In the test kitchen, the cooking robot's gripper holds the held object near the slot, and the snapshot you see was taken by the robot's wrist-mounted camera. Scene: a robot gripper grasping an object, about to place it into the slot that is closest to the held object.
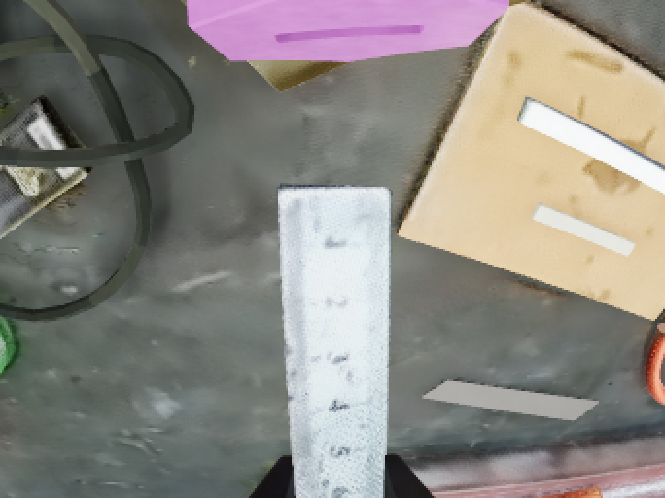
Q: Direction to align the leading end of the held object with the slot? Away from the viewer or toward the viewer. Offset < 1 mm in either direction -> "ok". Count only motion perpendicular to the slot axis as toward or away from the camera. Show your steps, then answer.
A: Leading end at (335, 182), slot at (349, 32)
Gap along the axis ≈ 25.6 mm
Pushed straight in, it lands at (325, 34)
Its miss has a component of 0.0 px toward the viewer
Scale that way ≈ 1.41 px/mm
Offset = 0.0 / 1.41 = 0.0 mm
Final answer: ok

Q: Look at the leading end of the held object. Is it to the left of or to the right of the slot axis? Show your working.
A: Leading end at (335, 182), slot at (349, 32)
Gap along the axis ≈ 25.6 mm
Pushed straight in, it lands at (325, 34)
Its miss has a component of 24.2 px to the left
Scale that way ≈ 6.03 px/mm
Offset = 24.2 / 6.03 = 4.0 mm
Final answer: Left

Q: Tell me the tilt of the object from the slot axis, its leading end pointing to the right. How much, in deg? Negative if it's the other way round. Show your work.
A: Leading end at (335, 182)
50 mm back along its center line: (339, 448)
If it were straight, that would be at (355, 446)
The difference has a component of 15.9 px to the left
At about 5.13 px/mm, that's 15.9 / 5.13 = 3.1 mm
Its back end leans asin(3.1 / 50) = 4° that way, so its leading end points to the right
Final answer: 4

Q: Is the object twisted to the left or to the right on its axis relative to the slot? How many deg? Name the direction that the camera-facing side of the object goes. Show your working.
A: Across its leading end, its midline runs from (279, 183) to (389, 181)
Matched to the slot, that would run from (279, 183) to (392, 182)
So it's rolled about 16° to the right
Final answer: 16° right
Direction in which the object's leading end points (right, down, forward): [0.00, -0.95, -0.31]
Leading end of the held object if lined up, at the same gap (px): (359, 180)
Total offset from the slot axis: 4.0 mm
